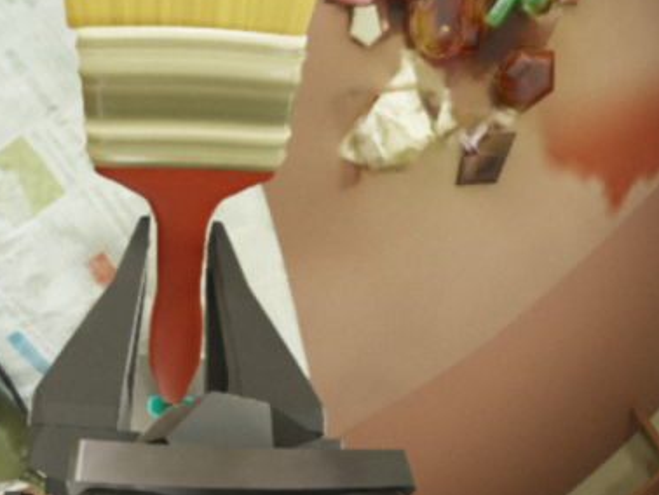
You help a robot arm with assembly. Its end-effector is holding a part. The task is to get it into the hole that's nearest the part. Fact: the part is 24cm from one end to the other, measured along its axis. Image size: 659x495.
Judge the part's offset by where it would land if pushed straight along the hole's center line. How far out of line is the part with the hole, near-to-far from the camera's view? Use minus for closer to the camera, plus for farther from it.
-2.2 mm
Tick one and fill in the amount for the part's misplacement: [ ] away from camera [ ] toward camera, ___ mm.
Toward camera, 2.2 mm
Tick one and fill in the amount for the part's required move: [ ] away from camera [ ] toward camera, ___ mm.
Away from camera, 2.2 mm
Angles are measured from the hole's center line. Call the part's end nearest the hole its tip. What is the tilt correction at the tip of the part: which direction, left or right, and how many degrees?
Left, 5°
